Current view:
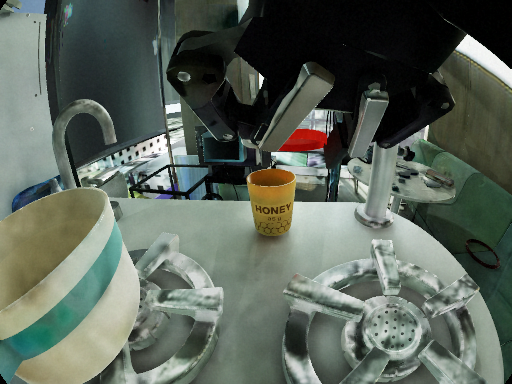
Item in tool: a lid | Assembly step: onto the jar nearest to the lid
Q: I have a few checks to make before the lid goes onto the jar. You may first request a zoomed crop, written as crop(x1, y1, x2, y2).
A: crop(220, 100, 410, 290)
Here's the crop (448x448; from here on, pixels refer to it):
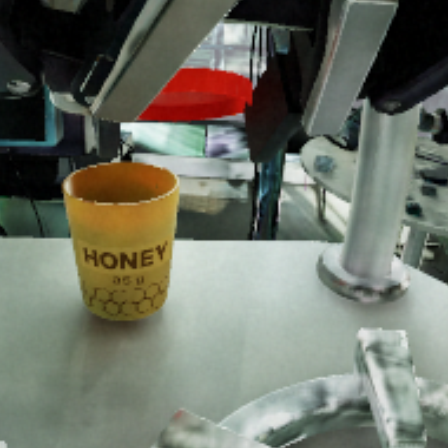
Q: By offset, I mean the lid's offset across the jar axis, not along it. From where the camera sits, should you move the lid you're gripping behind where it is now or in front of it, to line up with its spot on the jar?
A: Behind
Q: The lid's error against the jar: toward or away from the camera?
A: Toward
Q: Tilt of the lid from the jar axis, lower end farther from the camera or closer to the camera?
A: Closer
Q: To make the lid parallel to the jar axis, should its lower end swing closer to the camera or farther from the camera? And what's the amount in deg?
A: Farther, 25 deg
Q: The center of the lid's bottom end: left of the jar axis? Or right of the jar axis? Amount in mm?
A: Right, 22.5 mm
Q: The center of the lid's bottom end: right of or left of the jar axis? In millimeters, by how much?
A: Right, 22.5 mm
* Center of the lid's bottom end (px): [181, 108]
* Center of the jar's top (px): [120, 180]
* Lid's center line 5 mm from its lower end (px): [181, 94]
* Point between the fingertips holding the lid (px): [180, 136]
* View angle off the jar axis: 68 deg
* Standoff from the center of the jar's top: 30.0 mm
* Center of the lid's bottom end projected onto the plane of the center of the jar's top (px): [180, 188]
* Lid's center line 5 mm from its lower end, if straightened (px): [181, 94]
